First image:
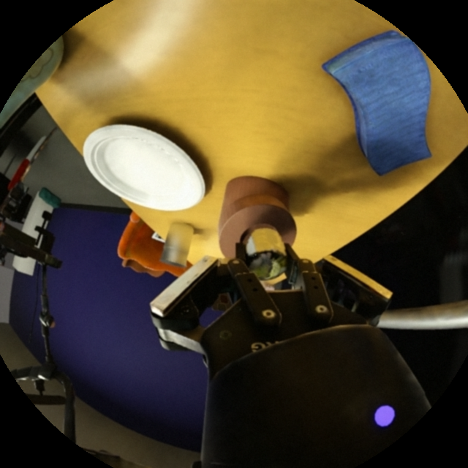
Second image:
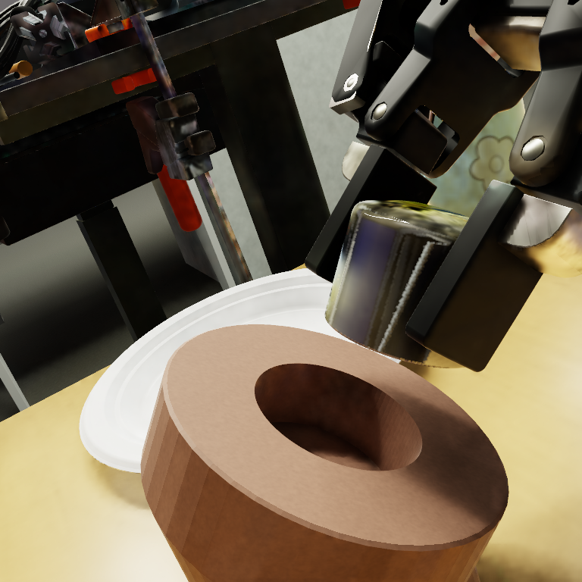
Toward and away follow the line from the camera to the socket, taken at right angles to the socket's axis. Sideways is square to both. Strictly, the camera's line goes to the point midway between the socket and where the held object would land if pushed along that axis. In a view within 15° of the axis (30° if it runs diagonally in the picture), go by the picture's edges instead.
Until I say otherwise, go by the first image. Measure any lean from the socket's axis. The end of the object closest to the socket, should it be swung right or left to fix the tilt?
It should be swung left.

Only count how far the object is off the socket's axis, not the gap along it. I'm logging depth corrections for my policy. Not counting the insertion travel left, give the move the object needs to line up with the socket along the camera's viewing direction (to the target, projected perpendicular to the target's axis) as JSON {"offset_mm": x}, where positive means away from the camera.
{"offset_mm": 12}

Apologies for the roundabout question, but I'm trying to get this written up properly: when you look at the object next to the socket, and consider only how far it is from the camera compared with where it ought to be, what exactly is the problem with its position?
It's too close to the camera

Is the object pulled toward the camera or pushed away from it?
pulled
